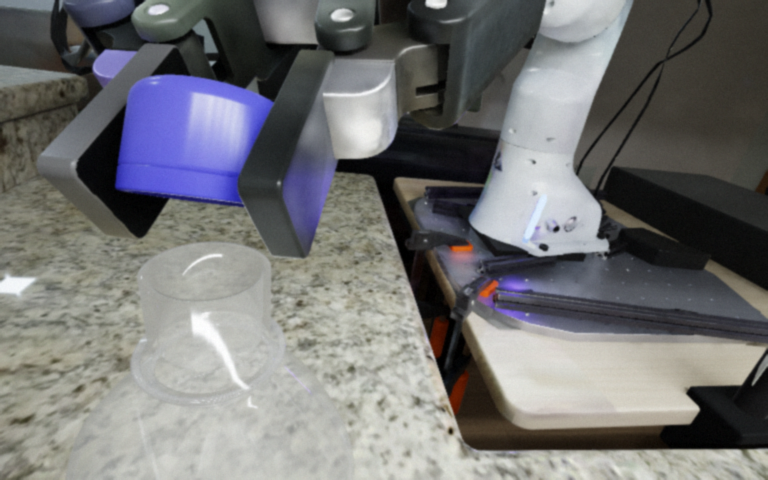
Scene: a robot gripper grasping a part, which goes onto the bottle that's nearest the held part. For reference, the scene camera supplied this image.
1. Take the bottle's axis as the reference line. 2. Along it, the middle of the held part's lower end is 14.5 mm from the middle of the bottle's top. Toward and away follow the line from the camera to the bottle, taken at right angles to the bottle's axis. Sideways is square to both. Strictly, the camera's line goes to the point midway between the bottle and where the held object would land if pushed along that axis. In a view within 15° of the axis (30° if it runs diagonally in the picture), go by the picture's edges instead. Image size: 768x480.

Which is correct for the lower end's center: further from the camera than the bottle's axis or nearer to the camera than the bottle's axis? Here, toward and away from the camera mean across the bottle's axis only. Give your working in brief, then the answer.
Lower end at (206, 201), bottle at (208, 269)
Gap along the axis ≈ 14.5 mm
Pushed straight on, it lands at (210, 265)
Its miss has a component of 4.0 px further from the camera
Scale that way ≈ 2.44 px/mm
Offset = 4.0 / 2.44 = 1.6 mm
So: further
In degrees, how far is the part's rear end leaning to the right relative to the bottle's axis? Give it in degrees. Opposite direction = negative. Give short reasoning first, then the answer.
Lower end at (206, 201)
10 mm back along its center line: (212, 150)
If it were straight, that would be at (203, 150)
The difference has a component of 8.8 px to the right
At about 5.76 px/mm, that's 8.8 / 5.76 = 1.5 mm
Its rear end leans asin(1.5 / 10) = 9° that way, so its lower end points to the left
So: 9
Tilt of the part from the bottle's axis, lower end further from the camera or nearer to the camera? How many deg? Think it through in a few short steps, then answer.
If it were straight, the part would be seen about 68° from end-on
It's seen about 92° from end-on
Its rear end leans 92 - 68 = 24° further from the camera, so its lower end points nearer to the camera
So: nearer, 24°
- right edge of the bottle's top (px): (271, 264)
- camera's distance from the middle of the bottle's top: 9.1 cm
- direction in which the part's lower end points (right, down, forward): [-0.11, 0.99, 0.01]
